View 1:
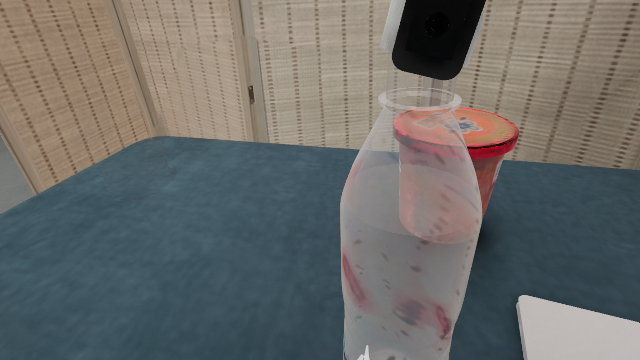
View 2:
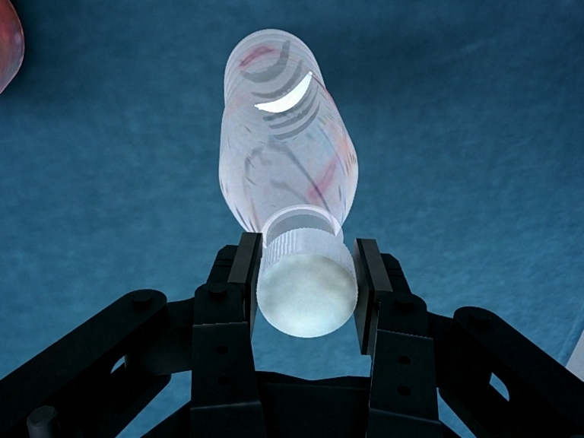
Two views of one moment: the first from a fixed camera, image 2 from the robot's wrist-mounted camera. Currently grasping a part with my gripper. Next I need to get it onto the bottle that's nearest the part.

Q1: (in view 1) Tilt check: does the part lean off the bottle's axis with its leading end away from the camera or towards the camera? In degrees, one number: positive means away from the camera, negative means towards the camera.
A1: -7

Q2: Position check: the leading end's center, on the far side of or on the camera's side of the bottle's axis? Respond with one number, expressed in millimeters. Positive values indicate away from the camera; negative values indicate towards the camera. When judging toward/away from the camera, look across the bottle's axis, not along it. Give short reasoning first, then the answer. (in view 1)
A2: View 1: leading end at (422, 56), bottle at (419, 96)
View 2: leading end at (306, 270), bottle at (301, 243)
Let g be the gap along the axis, d the offset away from view 1's camera, and s the offset to the right in view 1
s ≈ -0.2 mm
In view 1 it looks 14.6 mm out along the axis: 0.96 g + 0.28 d = 14.6
In view 2 it looks 0.3 mm across the axis (right is positive): -0.99 d + 0.15 s = 0.3
Solving: g = 15.3 mm, d = -0.3 mm
Answer: -0.3

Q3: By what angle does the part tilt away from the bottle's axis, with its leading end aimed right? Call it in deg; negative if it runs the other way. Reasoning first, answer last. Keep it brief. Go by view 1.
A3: Leading end at (422, 56)
10 mm back along its center line: (431, 27)
If it were straight, that would be at (425, 27)
The difference has a component of 5.7 px right
At about 2.9 px/mm, that's 5.7 / 2.9 = 2.0 mm
Its rear end leans asin(2.0 / 10) = 12° that way, so its leading end points left
Answer: -12
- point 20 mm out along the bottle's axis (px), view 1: (424, 42)
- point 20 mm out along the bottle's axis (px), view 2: (307, 278)
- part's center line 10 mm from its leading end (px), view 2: (307, 285)
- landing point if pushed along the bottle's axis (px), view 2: (302, 243)
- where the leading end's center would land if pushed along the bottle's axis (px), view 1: (418, 96)
